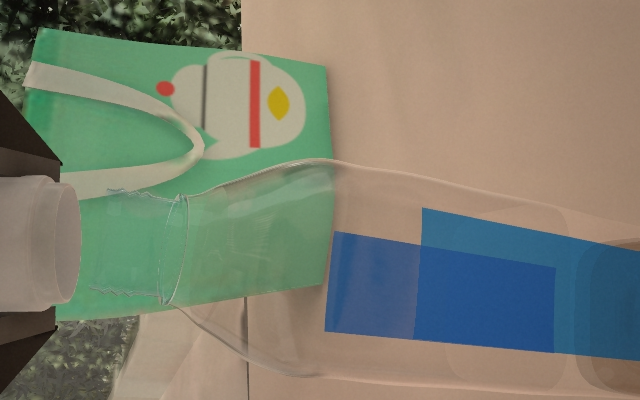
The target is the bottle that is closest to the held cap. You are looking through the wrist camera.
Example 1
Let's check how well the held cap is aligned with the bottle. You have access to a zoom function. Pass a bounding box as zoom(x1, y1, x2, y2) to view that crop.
zoom(0, 100, 230, 330)
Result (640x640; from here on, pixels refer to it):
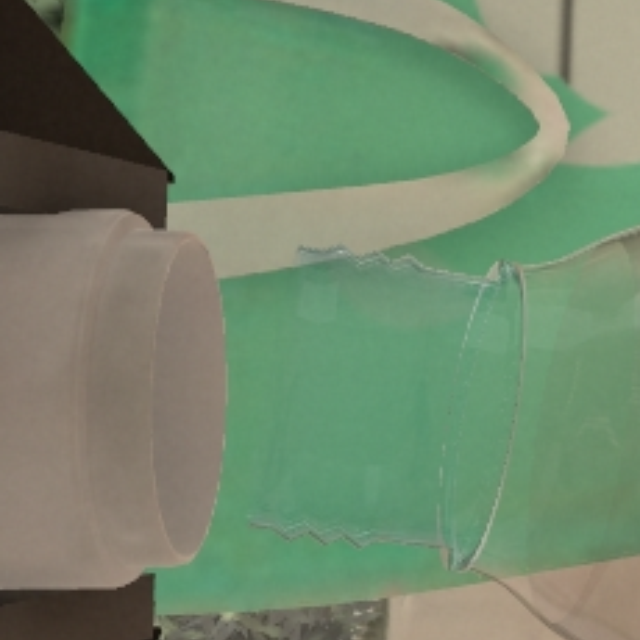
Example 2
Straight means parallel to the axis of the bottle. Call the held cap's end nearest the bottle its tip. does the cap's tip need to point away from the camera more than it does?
yes
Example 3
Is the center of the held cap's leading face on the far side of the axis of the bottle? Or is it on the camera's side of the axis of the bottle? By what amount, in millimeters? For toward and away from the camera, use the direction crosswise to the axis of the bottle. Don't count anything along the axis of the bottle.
Unclear from this view: probably between 12.0 mm to the camera's side and 3.0 mm to the far side. I'd look again from closer, or from another side.
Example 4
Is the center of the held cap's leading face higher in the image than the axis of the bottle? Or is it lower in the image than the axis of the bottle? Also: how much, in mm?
2.0 mm lower
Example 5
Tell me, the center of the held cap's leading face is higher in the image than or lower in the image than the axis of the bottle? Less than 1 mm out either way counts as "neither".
Lower
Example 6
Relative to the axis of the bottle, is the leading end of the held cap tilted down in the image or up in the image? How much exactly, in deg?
9° up
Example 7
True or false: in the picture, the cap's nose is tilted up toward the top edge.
True
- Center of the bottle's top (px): (298, 388)
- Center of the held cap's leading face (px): (192, 396)
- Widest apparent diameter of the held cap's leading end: 335 px
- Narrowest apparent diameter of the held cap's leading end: 79 px
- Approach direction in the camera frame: [0.91, 0.17, 0.38]
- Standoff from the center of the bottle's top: 8.6 mm
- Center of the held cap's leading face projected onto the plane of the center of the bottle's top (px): (294, 411)
